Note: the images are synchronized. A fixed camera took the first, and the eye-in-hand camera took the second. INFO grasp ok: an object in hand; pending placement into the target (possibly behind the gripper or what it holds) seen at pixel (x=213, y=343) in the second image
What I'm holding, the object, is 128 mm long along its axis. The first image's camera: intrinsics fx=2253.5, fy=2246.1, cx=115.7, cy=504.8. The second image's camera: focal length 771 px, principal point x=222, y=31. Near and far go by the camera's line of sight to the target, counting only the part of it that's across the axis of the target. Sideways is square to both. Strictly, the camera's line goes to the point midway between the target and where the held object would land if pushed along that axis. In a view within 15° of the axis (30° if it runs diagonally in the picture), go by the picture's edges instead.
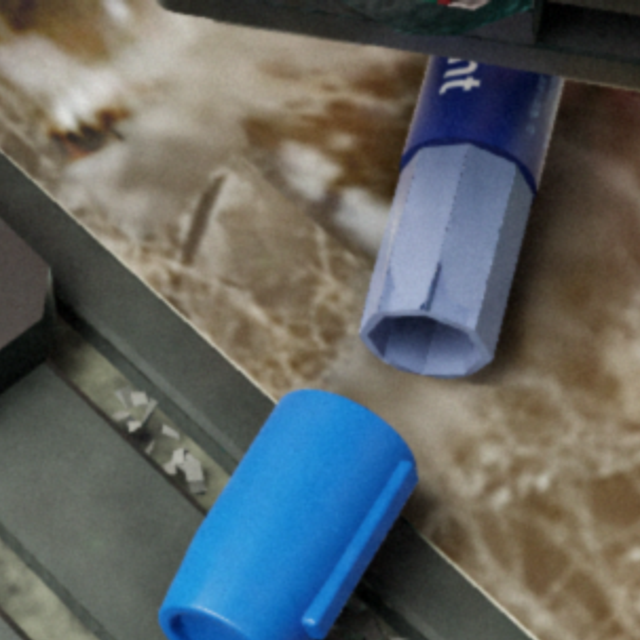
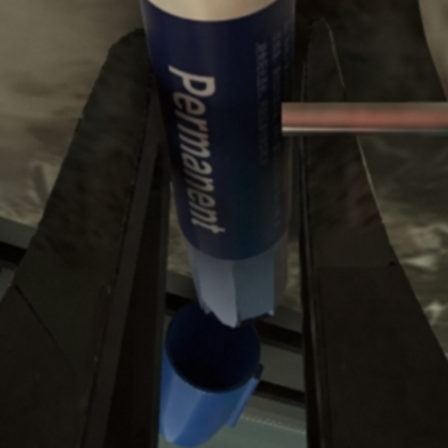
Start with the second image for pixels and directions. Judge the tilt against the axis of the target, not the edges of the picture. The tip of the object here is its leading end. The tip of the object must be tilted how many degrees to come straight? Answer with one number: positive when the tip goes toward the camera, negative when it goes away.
+8°
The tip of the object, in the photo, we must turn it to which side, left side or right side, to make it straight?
left
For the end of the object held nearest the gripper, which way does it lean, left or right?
left
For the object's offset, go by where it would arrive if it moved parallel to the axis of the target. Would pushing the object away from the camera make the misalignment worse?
Yes
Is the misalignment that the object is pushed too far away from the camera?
Yes
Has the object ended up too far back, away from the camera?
Yes
